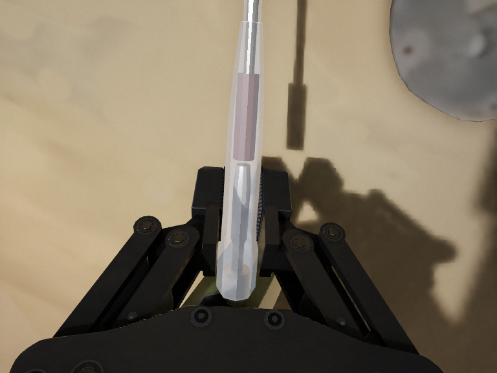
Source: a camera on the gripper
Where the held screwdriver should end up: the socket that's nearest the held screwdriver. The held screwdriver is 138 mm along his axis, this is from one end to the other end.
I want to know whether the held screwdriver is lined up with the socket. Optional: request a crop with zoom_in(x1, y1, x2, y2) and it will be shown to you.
zoom_in(150, 170, 340, 360)
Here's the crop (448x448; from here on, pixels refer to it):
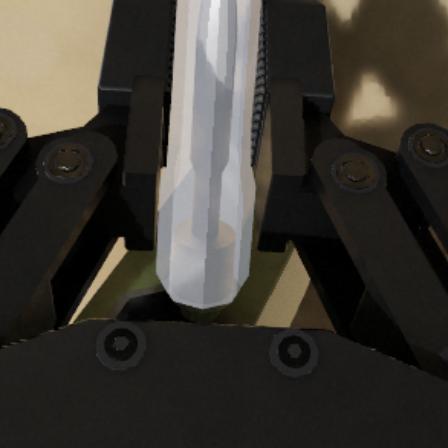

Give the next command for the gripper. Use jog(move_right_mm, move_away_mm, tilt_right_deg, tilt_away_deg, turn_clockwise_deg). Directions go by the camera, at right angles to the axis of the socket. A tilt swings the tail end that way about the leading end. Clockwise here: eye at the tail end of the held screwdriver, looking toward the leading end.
jog(-5.5, -2.5, 3, -8, 0)

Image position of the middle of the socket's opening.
(162, 325)

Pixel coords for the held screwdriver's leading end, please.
(200, 313)

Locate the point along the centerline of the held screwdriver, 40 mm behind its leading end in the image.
(214, 69)

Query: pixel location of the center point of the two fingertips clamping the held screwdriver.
(216, 10)

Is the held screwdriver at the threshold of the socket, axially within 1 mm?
Yes

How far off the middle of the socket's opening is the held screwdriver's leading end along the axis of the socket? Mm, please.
0.9 mm

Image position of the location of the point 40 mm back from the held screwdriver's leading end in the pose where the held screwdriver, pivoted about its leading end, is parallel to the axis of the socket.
(230, 88)

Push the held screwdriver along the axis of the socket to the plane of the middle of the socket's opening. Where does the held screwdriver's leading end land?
(199, 317)

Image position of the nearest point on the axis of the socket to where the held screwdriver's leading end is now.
(162, 320)
